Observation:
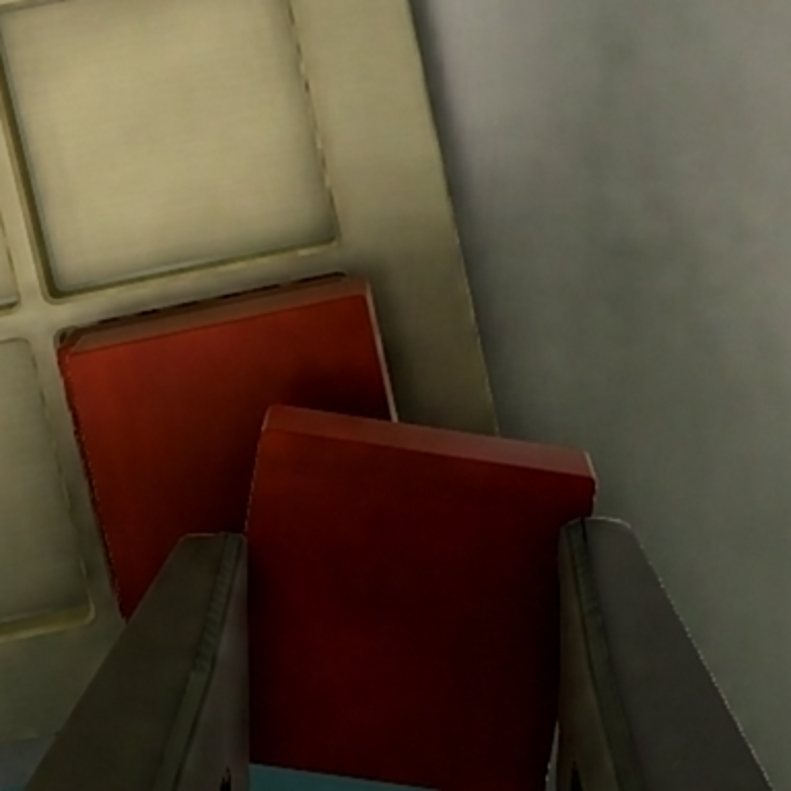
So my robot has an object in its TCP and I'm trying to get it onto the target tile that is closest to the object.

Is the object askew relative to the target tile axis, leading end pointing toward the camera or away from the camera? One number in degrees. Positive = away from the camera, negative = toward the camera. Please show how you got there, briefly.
Leading end at [403, 582]
10 mm back along its center line: [402, 653]
If it were straight, that would be at [403, 657]
The difference has a component of 2.9 px toward the camera
At about 13.87 px/mm, that's 2.9 / 13.87 = 0.2 mm
Its rear end leans asin(0.2 / 10) = 1° that way, so its leading end points away from the camera
So: 1
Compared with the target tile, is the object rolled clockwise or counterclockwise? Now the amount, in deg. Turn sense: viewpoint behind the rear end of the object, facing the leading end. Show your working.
Across its leading end, its midline runs from [244, 559] to [562, 606]
Matched to the target tile, that would run from [245, 616] to [561, 549]
So it's rolled about 21° clockwise
So: Clockwise, 21°
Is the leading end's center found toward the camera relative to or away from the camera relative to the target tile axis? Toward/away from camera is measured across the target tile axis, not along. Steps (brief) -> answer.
Leading end at [403, 582], target tile at [246, 470]
Gap along the axis ≈ 6.5 mm
Pushed straight on, it lands at [403, 542]
Its miss has a component of 52.8 px away from the camera
Scale that way ≈ 11.82 px/mm
Offset = 52.8 / 11.82 = 4.5 mm
So: Away
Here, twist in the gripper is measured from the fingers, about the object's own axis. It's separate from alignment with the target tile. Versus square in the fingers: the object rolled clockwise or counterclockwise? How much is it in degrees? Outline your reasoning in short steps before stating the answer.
Across its leading end, its midline runs from [244, 559] to [562, 606]
Square in the fingers, that would run from [242, 584] to [564, 581]
So it's rolled about 9° clockwise
So: Clockwise, 9°
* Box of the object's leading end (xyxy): [218, 401, 588, 761]
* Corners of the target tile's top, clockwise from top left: [61, 354], [366, 291], [428, 584], [128, 648]
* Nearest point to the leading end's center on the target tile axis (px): [236, 507]
